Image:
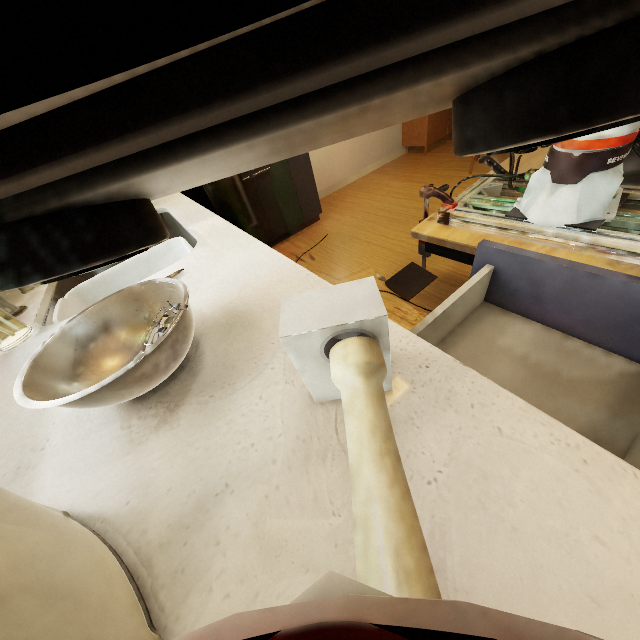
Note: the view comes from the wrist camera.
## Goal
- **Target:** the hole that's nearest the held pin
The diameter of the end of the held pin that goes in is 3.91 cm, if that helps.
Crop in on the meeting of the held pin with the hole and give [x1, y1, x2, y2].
[240, 270, 590, 620]
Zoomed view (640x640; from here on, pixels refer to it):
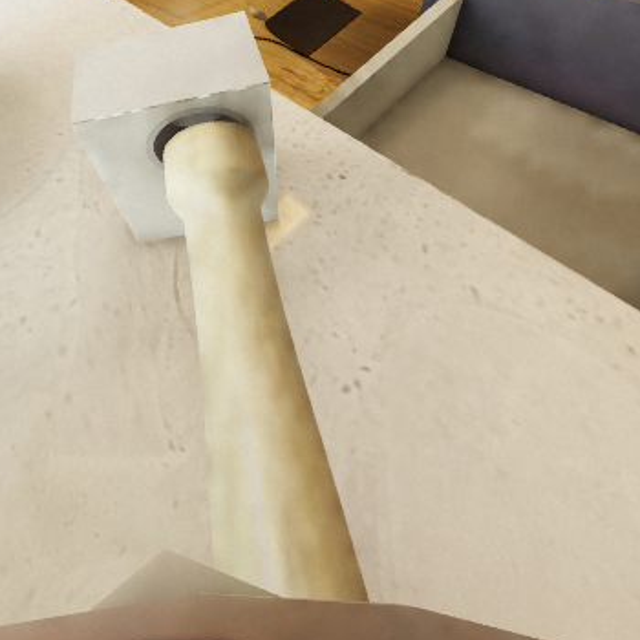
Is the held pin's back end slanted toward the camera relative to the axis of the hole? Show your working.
Leading end at (210, 146)
50 mm back along its center line: (232, 271)
If it were straight, that would be at (233, 266)
The difference has a component of 4.8 px away from the camera
At about 1.23 px/mm, that's 4.8 / 1.23 = 3.9 mm
Its back end leans asin(3.9 / 50) = 4° that way, so its leading end points toward the camera
=> No
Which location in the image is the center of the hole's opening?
(200, 144)
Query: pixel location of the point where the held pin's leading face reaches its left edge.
(164, 154)
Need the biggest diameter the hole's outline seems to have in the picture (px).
95 px
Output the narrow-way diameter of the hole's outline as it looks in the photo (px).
58 px
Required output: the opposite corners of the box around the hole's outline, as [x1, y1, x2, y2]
[153, 112, 247, 171]
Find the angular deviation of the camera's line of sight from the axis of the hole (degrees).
53°
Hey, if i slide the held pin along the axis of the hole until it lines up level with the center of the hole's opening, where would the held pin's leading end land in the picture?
(208, 139)
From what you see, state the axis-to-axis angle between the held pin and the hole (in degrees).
5°
